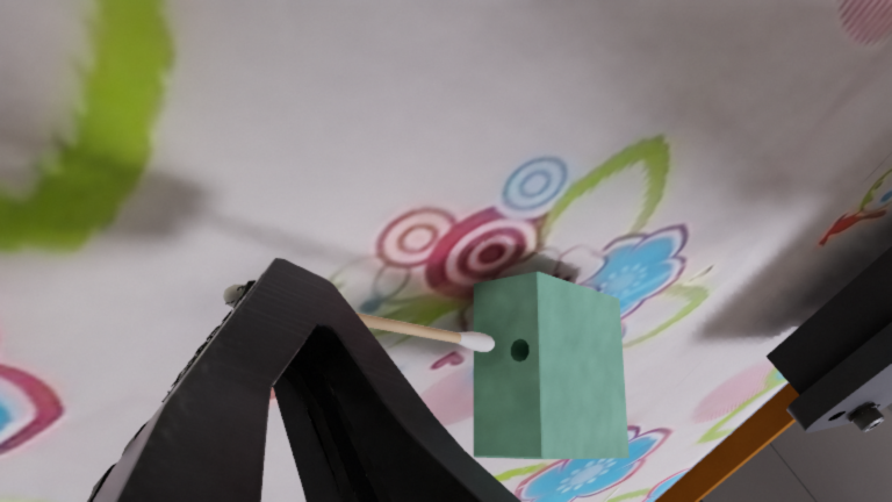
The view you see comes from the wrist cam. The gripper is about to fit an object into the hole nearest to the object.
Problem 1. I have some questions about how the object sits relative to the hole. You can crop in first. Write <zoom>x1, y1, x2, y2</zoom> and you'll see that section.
<zoom>410, 250, 600, 440</zoom>
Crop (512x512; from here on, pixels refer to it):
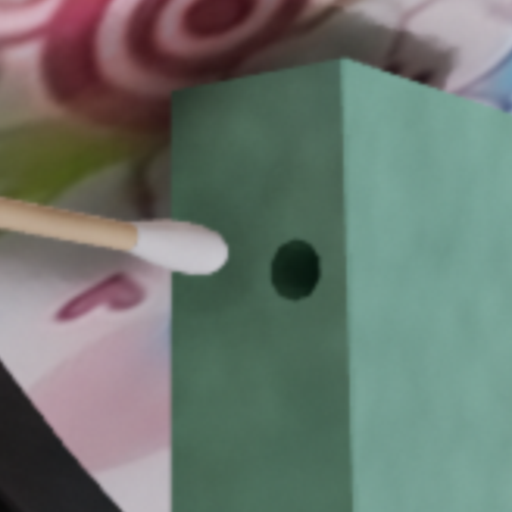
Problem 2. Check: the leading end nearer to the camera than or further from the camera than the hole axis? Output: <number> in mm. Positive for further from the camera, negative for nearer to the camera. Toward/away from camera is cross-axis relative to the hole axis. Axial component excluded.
+2.8
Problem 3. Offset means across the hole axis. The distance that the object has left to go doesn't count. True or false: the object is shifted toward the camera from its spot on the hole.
False
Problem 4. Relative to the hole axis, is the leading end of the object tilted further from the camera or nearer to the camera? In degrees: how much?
Further, 1 degree
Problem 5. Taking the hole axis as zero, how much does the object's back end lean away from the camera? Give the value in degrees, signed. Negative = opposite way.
-1
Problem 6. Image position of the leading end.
(221, 254)
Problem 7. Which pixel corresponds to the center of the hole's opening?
(295, 270)
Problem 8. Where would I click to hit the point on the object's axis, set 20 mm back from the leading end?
(58, 223)
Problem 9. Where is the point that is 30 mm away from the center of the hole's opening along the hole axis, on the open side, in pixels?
(51, 225)
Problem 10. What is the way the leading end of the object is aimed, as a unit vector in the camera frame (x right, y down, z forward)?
[0.66, 0.22, 0.72]
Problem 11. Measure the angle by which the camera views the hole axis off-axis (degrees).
37 degrees
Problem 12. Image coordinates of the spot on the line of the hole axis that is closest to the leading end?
(247, 261)
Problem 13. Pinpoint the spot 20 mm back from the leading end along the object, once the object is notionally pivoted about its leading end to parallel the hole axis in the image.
(56, 224)
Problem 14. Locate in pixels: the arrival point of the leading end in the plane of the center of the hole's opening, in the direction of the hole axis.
(269, 263)
